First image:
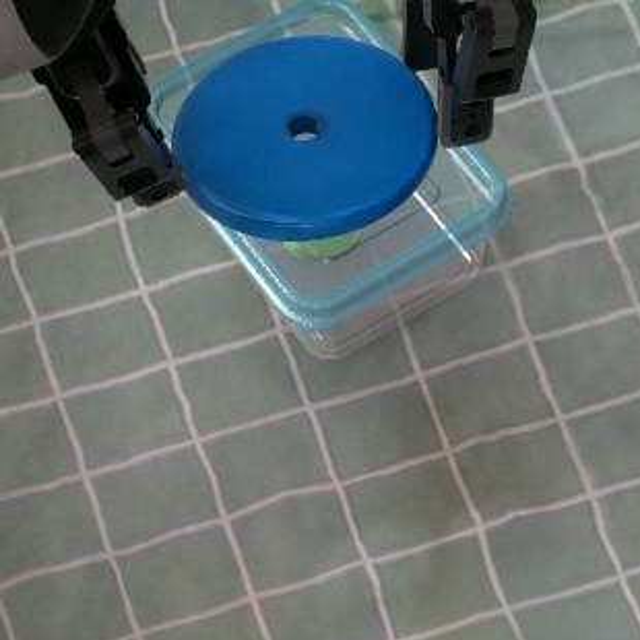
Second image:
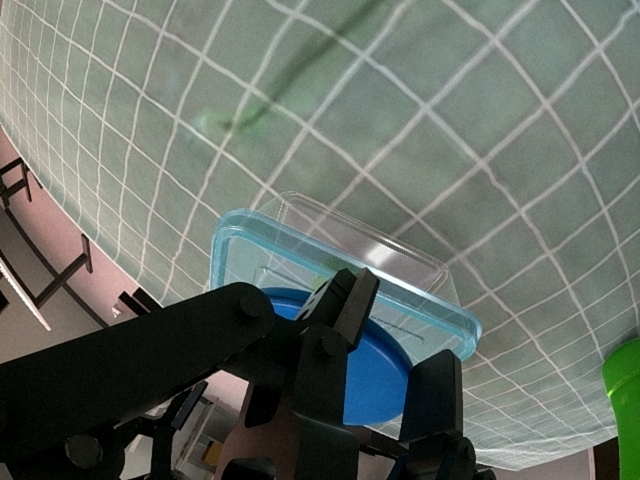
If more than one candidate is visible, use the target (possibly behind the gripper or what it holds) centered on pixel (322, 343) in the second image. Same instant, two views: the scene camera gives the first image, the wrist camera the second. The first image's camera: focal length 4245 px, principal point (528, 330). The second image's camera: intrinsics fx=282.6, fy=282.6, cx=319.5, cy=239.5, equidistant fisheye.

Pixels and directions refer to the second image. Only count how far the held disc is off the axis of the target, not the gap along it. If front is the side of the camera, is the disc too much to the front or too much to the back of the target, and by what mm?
Too much to the back, 8.1 mm.
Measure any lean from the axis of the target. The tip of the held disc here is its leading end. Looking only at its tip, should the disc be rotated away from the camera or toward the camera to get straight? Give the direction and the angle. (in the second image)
Toward the camera, 4°
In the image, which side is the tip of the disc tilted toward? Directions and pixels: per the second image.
Right
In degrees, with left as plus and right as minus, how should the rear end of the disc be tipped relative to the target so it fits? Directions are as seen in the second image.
-6°
